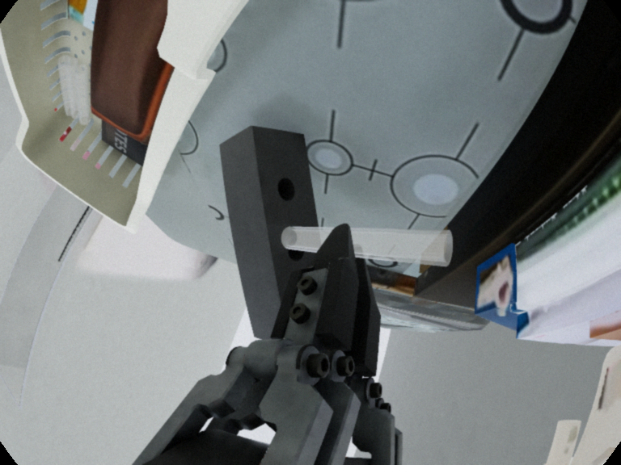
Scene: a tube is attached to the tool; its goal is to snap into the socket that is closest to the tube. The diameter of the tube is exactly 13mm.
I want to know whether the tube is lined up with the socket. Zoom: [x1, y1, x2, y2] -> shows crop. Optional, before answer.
[240, 190, 350, 300]
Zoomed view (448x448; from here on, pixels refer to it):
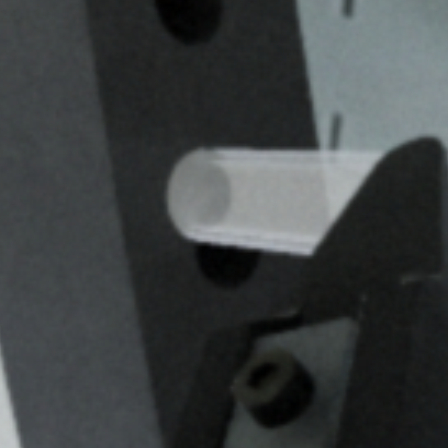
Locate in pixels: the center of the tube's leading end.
(204, 194)
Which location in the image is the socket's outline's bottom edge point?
(231, 290)
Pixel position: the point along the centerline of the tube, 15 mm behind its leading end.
(276, 199)
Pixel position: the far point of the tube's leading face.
(239, 194)
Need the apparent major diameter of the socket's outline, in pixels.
95
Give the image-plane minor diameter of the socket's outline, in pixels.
65
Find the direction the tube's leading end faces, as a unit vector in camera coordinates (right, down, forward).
[-0.68, -0.03, 0.73]
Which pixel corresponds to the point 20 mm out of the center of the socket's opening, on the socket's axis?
(338, 238)
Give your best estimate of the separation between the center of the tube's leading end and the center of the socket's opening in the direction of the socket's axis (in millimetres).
1.8
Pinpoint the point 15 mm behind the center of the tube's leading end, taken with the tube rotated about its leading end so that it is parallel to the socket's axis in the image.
(286, 189)
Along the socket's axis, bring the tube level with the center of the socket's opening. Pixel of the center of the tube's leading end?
(195, 195)
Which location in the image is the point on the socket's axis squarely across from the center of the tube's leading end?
(237, 241)
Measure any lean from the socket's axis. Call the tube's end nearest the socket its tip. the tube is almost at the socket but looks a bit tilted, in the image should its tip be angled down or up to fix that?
its tip should be angled down.
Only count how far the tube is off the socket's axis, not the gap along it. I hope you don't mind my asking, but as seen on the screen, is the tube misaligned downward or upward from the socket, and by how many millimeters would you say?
Upward, 6.9 mm
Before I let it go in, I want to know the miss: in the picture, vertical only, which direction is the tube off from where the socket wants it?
Up
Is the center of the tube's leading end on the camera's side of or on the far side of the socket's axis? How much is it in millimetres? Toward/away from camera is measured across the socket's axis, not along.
6.4 mm to the camera's side
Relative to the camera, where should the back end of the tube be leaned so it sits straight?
Away from the camera
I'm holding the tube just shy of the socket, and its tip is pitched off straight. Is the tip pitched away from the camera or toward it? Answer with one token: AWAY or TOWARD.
AWAY
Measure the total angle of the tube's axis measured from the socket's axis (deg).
8.9
